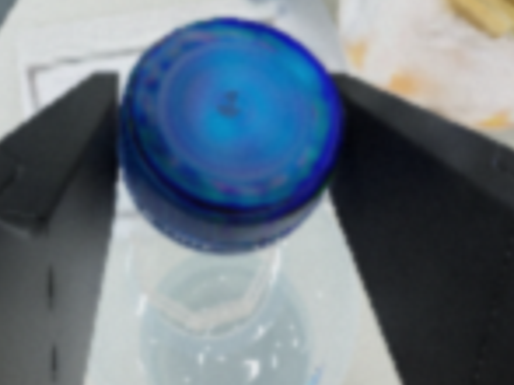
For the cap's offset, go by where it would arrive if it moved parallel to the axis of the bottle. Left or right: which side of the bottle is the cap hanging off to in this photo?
right
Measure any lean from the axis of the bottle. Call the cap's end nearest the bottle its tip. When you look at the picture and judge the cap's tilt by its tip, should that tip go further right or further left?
The tip should go further right.
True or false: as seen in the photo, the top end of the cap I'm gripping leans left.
False
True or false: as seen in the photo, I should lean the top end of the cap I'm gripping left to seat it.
True
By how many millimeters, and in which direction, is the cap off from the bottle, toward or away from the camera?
6.9 mm away from the camera
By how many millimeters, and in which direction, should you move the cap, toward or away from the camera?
6.9 mm toward the camera
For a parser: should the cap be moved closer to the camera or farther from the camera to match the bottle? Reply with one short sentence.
It should be moved closer to the camera.
